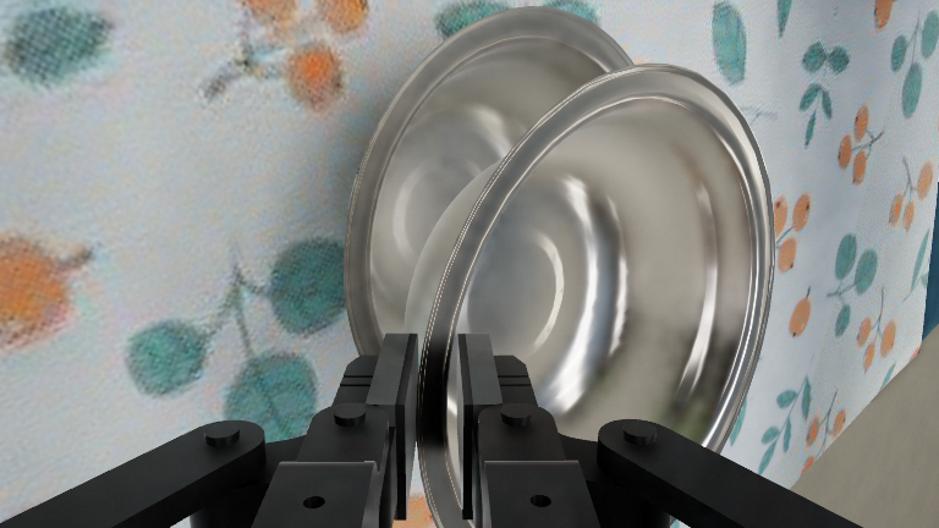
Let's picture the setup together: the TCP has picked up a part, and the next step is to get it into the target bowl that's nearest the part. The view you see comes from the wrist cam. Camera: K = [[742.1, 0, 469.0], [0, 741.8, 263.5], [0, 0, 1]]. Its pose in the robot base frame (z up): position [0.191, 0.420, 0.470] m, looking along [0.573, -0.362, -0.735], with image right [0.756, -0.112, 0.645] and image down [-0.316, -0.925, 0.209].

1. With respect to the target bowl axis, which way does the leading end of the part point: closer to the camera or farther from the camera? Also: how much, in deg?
0°
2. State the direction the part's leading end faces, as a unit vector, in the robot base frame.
[0.00, 0.00, -1.00]
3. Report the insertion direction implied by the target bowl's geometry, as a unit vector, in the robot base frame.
[0.00, 0.00, -1.00]
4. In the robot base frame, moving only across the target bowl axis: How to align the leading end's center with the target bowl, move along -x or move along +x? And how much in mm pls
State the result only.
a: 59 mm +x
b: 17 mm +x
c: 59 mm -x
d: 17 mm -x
b
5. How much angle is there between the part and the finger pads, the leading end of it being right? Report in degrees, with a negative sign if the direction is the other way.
-39
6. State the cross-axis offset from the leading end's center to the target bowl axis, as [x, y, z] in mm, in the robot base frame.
[17.1, 12.5, 0.0]
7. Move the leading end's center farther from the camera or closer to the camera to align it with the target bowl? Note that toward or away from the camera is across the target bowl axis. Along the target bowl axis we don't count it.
farther
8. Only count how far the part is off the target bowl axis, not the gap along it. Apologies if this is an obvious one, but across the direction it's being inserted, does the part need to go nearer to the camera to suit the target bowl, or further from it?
further
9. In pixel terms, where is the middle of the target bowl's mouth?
[534, 238]
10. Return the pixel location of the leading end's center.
[510, 299]
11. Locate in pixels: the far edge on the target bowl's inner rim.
[642, 276]
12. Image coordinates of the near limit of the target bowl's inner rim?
[379, 183]
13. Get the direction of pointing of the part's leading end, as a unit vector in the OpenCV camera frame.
[-0.65, -0.21, 0.73]
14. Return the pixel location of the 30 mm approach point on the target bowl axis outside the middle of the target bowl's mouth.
[611, 258]
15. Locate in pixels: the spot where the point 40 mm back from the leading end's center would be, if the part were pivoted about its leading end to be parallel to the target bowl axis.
[619, 337]
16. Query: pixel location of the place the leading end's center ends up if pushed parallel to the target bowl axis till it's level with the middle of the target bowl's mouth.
[497, 294]
